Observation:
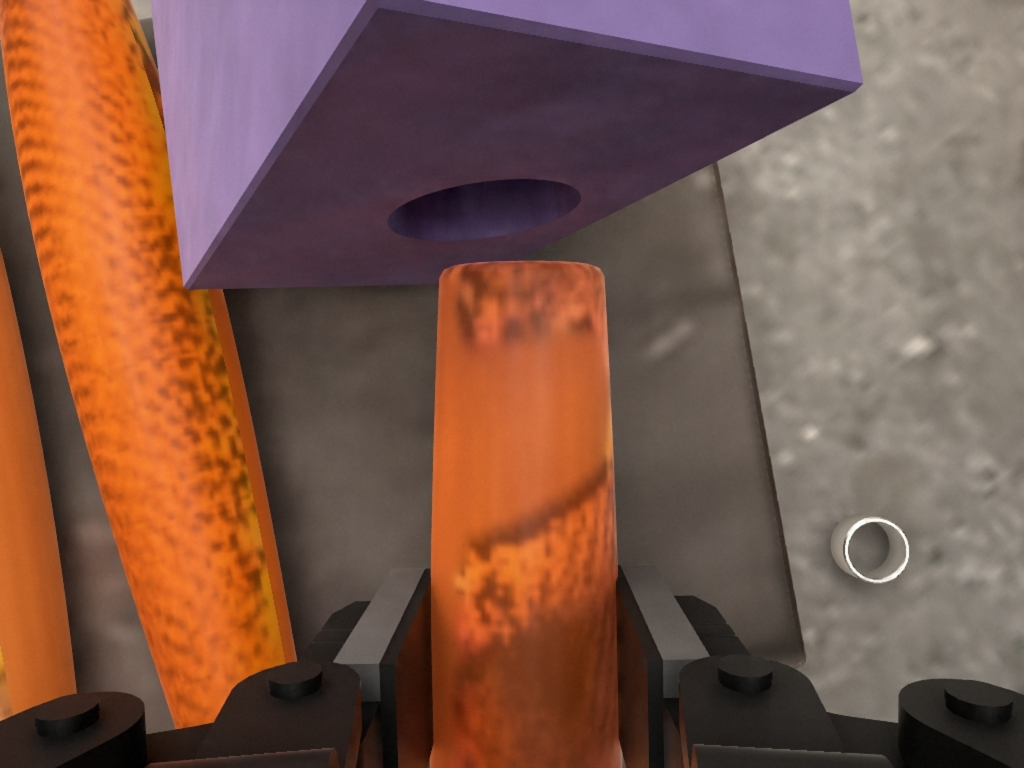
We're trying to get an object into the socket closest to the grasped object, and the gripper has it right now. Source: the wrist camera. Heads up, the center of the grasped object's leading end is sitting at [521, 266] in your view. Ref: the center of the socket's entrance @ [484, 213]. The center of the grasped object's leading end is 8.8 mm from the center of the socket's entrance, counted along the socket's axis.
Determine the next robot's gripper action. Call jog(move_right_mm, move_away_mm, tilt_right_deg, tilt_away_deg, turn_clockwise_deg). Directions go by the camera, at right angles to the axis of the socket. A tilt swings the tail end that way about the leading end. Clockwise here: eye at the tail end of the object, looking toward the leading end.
jog(-4.0, 2.5, 8, -8, 0)
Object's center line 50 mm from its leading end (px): [524, 619]
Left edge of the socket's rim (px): [388, 227]
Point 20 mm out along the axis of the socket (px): [504, 352]
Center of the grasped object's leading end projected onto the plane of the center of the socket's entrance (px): [512, 204]
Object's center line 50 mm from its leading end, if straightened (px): [574, 632]
